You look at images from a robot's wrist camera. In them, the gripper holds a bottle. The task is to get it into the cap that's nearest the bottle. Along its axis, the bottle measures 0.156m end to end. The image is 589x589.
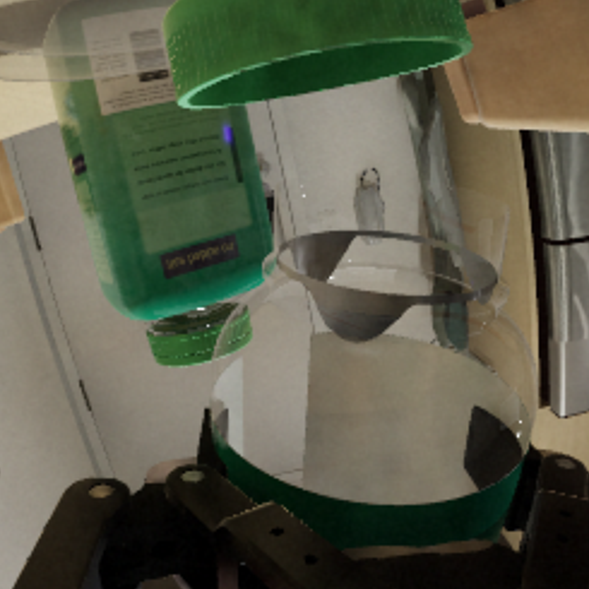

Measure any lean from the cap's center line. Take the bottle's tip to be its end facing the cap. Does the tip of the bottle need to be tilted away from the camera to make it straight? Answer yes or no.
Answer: yes
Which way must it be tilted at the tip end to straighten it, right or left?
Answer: left
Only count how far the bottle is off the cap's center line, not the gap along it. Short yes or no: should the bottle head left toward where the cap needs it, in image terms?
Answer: Yes
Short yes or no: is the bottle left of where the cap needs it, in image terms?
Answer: No
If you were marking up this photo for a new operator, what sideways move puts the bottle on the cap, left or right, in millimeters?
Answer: Left, 9.2 mm
